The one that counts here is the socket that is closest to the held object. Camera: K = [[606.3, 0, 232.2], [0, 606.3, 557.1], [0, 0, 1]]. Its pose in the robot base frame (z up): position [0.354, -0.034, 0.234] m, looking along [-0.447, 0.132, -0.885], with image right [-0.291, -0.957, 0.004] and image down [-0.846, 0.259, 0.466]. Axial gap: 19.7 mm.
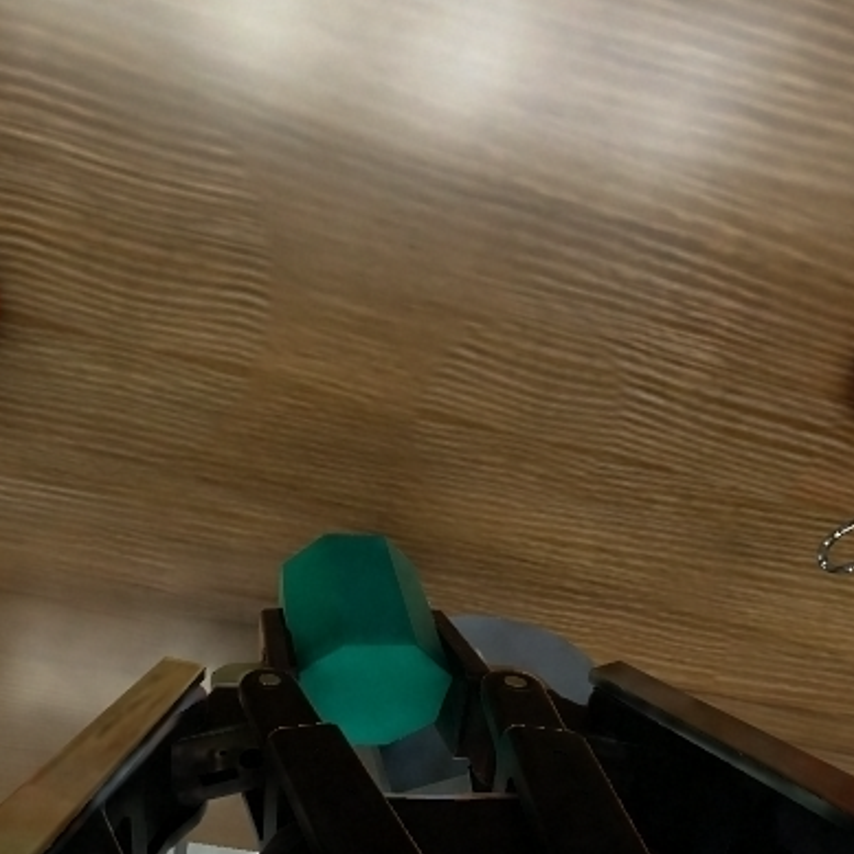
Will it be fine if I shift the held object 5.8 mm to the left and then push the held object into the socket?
Not yet. That move goes the wrong way. Swing the held object's back end 21° to the right and 9° further from the camera, pivoting on its leading end. Roll it 7° anticlockwise, as seen from its back end. Shift the held object 5.8 mm to the right. Then push it straight in.
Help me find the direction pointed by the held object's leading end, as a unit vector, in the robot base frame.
[-0.88, -0.46, -0.14]
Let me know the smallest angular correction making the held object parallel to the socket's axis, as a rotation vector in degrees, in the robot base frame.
[-1, 8, -21]
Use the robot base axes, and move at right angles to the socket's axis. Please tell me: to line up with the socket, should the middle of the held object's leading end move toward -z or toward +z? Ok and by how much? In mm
+z, 0.7 mm
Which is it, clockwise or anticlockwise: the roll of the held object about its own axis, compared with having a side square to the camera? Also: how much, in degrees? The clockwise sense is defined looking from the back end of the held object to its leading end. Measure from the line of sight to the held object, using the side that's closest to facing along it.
Clockwise, 28°
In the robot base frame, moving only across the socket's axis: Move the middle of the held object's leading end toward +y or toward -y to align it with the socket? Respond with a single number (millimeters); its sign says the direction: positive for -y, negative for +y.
5.7
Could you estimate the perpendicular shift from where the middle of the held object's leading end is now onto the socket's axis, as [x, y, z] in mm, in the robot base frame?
[0.6, -5.7, 0.7]
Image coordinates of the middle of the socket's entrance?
(435, 716)
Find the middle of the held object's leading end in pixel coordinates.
(396, 670)
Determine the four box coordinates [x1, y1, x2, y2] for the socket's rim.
[354, 648, 541, 797]
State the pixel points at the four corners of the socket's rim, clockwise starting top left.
(354, 688), (478, 648), (541, 752), (384, 797)
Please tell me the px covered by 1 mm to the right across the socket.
3.6
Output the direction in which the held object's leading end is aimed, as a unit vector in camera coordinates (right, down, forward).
[0.70, 0.56, 0.45]
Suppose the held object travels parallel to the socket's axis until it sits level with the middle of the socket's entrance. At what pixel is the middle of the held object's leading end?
(415, 720)
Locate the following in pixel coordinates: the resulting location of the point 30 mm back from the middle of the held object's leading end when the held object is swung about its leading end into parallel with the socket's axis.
(363, 584)
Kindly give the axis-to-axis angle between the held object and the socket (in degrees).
23°
